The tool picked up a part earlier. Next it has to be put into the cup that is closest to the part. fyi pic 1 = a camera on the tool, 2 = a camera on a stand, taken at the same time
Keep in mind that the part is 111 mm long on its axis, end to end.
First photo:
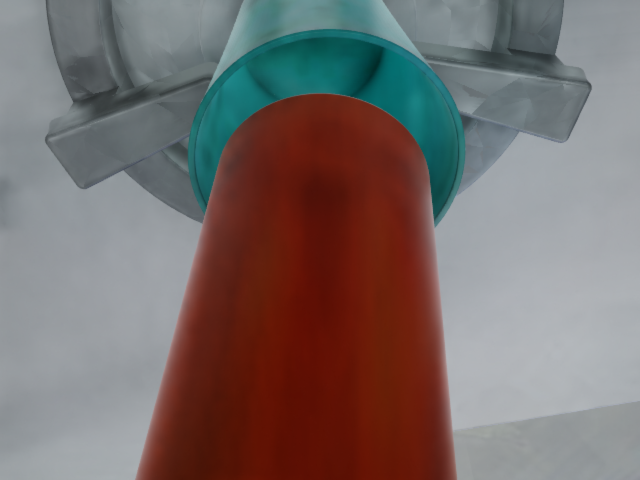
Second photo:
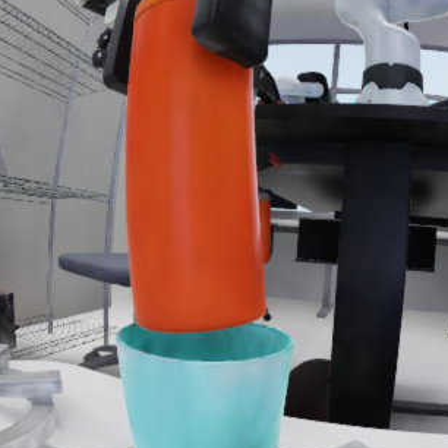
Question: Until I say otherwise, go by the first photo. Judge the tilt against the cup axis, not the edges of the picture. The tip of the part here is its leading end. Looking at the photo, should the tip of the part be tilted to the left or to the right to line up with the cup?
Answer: To the left.

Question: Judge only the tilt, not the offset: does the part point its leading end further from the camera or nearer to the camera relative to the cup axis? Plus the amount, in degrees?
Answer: Nearer, 4°

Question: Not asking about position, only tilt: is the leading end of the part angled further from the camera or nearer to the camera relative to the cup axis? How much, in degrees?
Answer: Nearer, 4°

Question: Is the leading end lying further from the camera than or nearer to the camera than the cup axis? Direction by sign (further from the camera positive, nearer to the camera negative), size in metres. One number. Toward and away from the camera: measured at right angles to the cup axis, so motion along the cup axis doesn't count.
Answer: 0.0006
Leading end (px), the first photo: (323, 184)
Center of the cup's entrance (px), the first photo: (327, 167)
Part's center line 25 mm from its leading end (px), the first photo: (314, 284)
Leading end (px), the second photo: (201, 317)
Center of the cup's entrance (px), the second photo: (204, 335)
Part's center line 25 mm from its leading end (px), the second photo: (194, 224)
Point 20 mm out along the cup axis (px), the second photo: (207, 261)
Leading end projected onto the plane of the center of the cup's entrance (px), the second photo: (200, 335)
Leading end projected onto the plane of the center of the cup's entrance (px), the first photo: (321, 170)

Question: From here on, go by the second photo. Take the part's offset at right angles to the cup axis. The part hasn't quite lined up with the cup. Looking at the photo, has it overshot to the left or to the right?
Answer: It has overshot to the left.

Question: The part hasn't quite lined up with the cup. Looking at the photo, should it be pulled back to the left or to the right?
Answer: It should be pulled back to the right.
